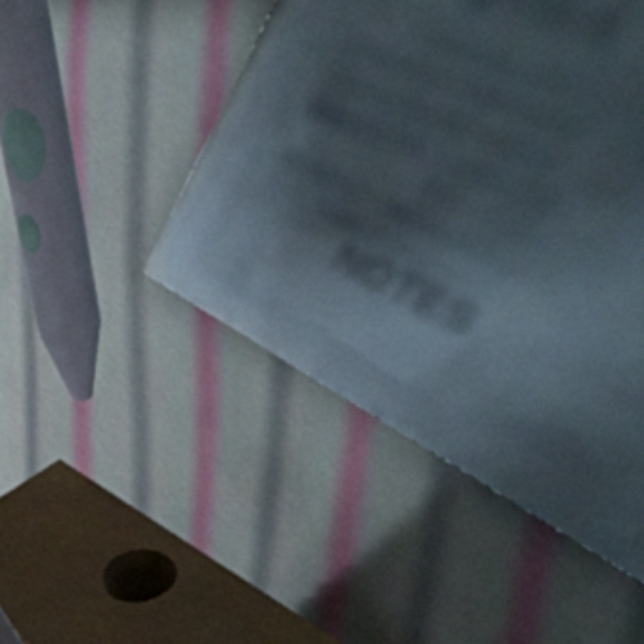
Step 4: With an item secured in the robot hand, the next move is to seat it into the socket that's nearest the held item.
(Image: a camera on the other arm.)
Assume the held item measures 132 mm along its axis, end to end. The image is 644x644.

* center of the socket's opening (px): (138, 575)
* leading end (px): (82, 396)
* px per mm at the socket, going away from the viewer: 4.7
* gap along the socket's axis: 27.1 mm
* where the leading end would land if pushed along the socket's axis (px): (115, 521)
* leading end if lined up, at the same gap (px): (104, 446)
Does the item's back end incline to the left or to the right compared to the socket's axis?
right
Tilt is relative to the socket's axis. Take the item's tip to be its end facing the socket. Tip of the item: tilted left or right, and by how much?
Left by 4°
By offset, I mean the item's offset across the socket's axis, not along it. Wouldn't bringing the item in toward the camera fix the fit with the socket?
Yes
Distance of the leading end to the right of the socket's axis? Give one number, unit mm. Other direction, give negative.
-1.3
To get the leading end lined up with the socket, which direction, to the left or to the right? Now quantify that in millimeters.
1.3 mm right
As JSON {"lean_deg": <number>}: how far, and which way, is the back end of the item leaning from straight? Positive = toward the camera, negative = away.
{"lean_deg": -9}
